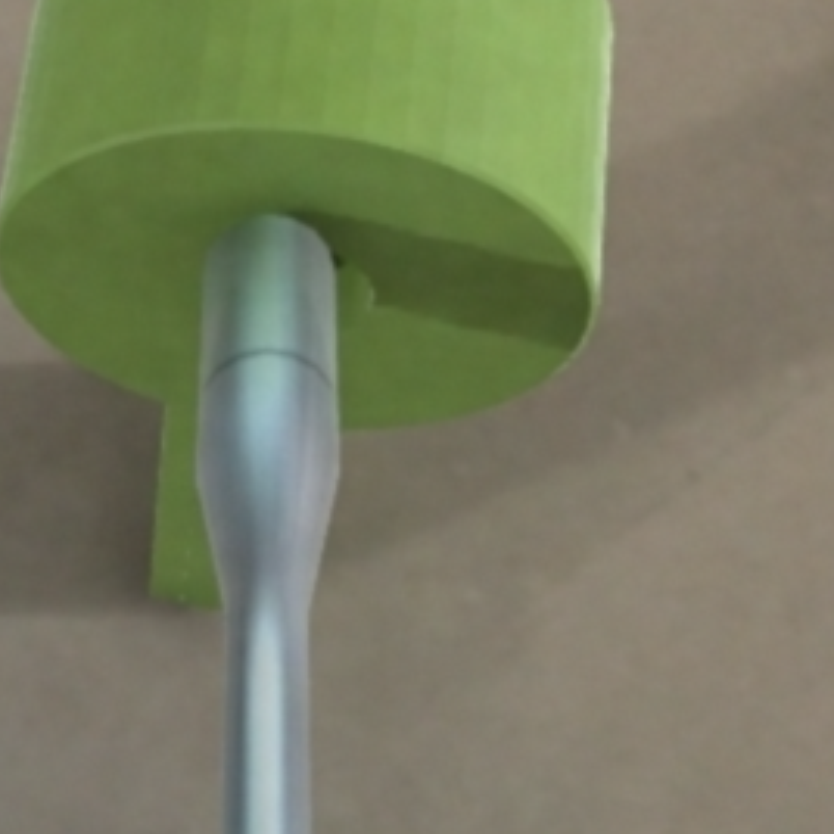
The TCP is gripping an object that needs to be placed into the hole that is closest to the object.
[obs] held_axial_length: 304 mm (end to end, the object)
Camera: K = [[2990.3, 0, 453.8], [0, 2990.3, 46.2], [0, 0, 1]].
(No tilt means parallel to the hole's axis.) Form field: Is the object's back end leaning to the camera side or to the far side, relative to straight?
The back end leans 20° to the camera side.
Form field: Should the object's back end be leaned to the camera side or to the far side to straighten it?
The back end should be leaned 20° to the far side.
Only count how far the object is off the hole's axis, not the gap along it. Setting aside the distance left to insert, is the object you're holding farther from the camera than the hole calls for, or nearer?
Nearer
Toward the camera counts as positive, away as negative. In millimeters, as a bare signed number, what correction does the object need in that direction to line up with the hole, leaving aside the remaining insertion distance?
-12.1
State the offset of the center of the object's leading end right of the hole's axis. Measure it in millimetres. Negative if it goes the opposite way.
-2.8
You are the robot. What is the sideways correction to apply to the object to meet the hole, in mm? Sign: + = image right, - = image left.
+2.8 mm
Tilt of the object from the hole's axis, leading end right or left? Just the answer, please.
Left
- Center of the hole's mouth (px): (293, 291)
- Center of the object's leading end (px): (269, 272)
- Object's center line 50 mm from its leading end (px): (264, 642)
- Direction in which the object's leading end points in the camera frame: [-0.04, -0.58, 0.81]
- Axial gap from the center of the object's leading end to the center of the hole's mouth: 5.0 mm
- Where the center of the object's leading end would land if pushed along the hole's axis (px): (274, 230)
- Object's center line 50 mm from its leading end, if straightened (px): (210, 745)
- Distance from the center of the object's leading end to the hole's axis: 12.4 mm
